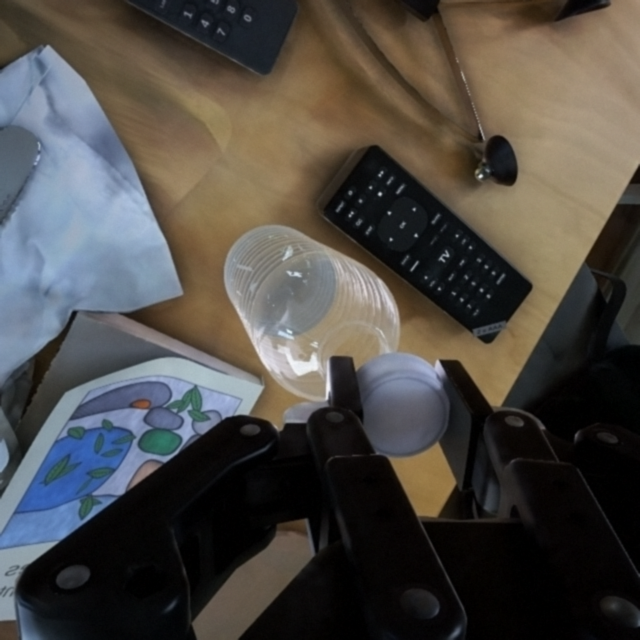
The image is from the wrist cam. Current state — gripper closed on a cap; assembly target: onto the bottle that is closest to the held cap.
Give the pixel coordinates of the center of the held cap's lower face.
(394, 397)
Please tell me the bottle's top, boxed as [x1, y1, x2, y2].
[318, 321, 389, 392]
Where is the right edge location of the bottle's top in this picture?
(390, 354)
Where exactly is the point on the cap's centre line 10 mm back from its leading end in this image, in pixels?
(400, 413)
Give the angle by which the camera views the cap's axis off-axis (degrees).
28 degrees
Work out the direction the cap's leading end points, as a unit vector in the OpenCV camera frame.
[-0.03, -0.32, 0.95]
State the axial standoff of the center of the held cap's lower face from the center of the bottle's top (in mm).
44 mm
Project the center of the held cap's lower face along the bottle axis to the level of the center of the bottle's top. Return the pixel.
(348, 351)
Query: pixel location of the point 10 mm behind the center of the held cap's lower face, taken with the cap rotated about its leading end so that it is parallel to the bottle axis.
(408, 411)
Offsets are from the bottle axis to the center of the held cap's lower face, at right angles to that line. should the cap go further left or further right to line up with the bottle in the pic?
further right
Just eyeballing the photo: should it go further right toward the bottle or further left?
It should go further right.
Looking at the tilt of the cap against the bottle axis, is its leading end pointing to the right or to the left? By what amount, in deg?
Right, 13 degrees
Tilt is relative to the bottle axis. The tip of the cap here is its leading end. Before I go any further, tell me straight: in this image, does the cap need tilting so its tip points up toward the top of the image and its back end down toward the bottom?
No
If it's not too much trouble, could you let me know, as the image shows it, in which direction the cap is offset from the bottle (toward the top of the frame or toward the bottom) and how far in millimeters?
Toward the top of the frame, 3 mm
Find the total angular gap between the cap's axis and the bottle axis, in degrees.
14 degrees
